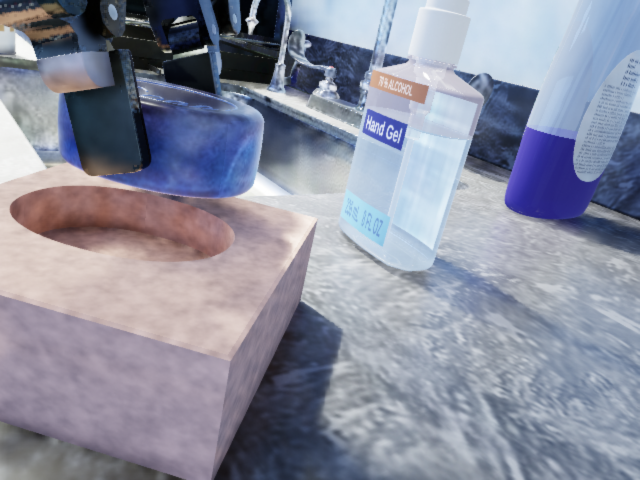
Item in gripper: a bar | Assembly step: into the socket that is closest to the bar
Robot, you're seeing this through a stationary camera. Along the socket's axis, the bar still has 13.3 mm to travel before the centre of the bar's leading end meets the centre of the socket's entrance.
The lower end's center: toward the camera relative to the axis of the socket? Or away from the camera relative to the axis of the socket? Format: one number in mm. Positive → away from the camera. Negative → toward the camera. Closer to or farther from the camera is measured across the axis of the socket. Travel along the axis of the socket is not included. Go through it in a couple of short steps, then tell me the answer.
Lower end at (159, 169), socket at (127, 219)
Gap along the axis ≈ 13.3 mm
Pushed straight in, it lands at (156, 202)
Its miss has a component of 19.4 px away from the camera
Scale that way ≈ 0.98 px/mm
Offset = 19.4 / 0.98 = 19.8 mm
Answer: +19.8

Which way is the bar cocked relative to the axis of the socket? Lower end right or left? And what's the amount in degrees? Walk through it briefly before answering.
Lower end at (159, 169)
20 mm back along its center line: (164, 117)
If it were straight, that would be at (163, 117)
The difference has a component of 0.4 px right
At about 2.85 px/mm, that's 0.4 / 2.85 = 0.1 mm
Its top leans asin(0.1 / 20) = 0° that way
Answer: 0 degrees

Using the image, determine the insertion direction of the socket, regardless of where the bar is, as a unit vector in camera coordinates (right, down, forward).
[-0.20, 0.91, 0.37]

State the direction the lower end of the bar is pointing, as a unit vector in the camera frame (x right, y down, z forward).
[-0.20, 0.91, 0.37]
